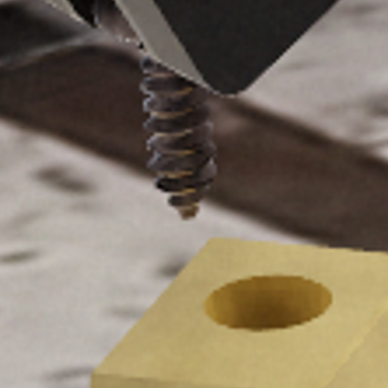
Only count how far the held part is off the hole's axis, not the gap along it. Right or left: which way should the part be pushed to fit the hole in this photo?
It should be pushed to the right.
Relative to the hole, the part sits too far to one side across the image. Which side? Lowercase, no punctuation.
left
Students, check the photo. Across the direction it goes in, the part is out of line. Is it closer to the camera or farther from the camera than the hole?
Farther
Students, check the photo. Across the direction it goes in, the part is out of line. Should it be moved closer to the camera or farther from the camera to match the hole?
Closer
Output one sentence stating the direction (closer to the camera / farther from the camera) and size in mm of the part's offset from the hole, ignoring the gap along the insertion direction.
The part is 4.3 mm farther from the camera.
